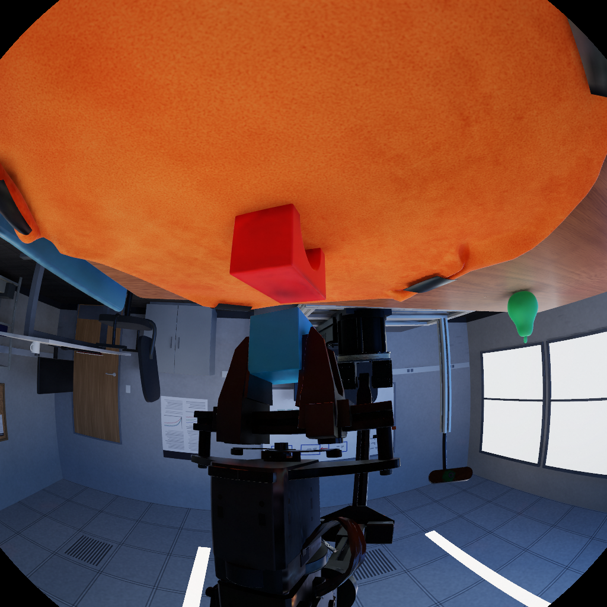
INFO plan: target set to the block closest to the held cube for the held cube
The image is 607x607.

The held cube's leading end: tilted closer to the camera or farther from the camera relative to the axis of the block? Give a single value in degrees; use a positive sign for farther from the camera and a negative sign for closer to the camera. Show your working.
If it were straight, the held cube would be seen about 81° from end-on
It's seen about 66° from end-on
Its rear end leans 81 - 66 = 15° closer to the camera, so its leading end points farther from the camera
Answer: 15

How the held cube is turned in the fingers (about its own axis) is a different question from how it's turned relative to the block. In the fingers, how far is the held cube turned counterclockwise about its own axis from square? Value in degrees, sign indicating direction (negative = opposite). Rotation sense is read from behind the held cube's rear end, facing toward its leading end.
-1

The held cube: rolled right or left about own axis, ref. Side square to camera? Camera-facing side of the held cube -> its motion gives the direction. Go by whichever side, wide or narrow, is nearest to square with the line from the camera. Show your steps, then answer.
Across its leading end, its midline runs from (262, 326) to (307, 318)
Square to the camera, that would run from (259, 322) to (309, 322)
So it's rolled about 22° left
Answer: Left

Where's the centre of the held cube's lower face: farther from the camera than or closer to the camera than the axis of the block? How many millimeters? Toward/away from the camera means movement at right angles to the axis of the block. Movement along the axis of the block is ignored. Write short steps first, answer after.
Leading end at (284, 322), block at (284, 289)
Gap along the axis ≈ 15.0 mm
Pushed straight on, it lands at (284, 295)
Its miss has a component of 5.9 px farther from the camera
Scale that way ≈ 0.53 px/mm
Offset = 5.9 / 0.53 = 11.1 mm
Answer: Farther, 11.1 mm
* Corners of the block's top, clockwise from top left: (228, 274), (292, 265), (326, 300), (280, 304)
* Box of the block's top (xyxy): [228, 265, 326, 304]
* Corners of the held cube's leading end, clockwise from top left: (248, 315), (298, 306), (316, 329), (273, 335)
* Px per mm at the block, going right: 2.0
